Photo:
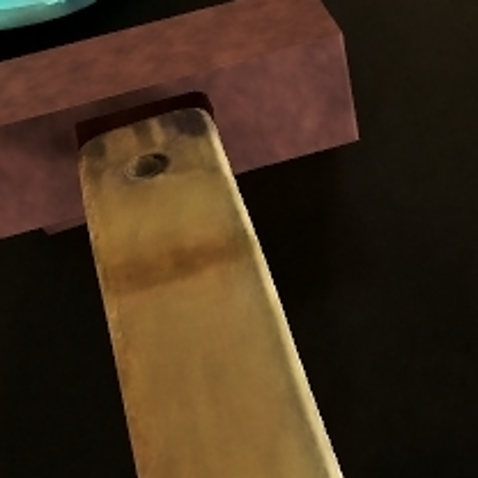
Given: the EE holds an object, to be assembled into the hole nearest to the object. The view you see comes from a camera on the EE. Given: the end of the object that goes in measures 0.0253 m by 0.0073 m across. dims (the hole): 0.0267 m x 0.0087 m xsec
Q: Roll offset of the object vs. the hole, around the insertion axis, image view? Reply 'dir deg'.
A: ccw 3
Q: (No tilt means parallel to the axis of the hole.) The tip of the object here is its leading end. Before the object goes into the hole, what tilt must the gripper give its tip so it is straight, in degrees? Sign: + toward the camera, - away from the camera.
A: -2°
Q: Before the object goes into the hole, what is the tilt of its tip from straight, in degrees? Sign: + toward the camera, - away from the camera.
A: +2°
